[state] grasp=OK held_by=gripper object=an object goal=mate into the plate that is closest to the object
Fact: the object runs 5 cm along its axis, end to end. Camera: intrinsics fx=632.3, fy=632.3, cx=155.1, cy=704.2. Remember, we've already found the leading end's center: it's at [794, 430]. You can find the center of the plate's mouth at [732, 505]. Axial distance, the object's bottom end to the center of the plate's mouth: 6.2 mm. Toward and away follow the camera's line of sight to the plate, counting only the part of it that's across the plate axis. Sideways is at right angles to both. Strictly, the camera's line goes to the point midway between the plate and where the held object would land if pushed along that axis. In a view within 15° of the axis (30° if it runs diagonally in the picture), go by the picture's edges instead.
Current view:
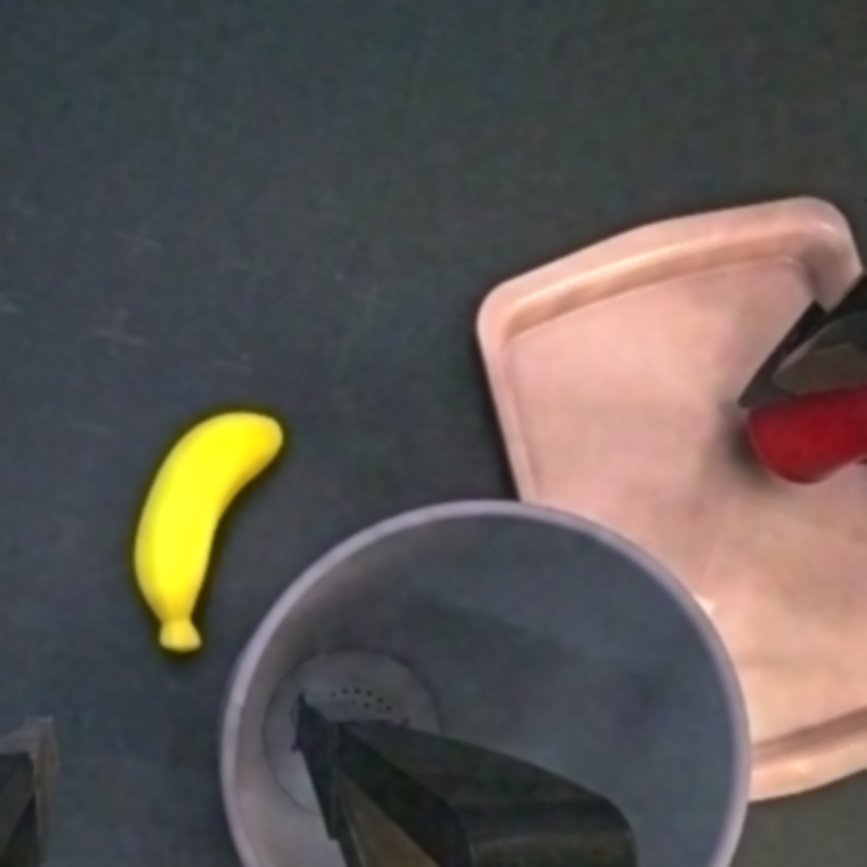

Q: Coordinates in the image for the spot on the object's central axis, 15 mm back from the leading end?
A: [838, 408]

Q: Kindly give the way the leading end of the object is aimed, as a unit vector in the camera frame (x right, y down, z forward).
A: [-0.04, 0.10, 0.99]

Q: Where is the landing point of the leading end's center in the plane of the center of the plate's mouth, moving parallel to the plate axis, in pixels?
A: [778, 437]

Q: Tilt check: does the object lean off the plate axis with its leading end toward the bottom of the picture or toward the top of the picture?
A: down

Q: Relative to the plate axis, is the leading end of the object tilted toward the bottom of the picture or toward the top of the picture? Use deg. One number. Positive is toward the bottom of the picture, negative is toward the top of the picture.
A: 4

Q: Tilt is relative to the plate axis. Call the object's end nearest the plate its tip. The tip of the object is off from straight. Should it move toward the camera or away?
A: away

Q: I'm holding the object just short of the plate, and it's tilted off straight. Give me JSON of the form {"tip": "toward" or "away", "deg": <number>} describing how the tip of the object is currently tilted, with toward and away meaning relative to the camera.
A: {"tip": "toward", "deg": 5}

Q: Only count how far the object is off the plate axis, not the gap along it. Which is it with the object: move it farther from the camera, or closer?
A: Move it closer to the camera, 25.8 mm.

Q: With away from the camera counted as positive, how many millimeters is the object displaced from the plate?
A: 25.8 mm
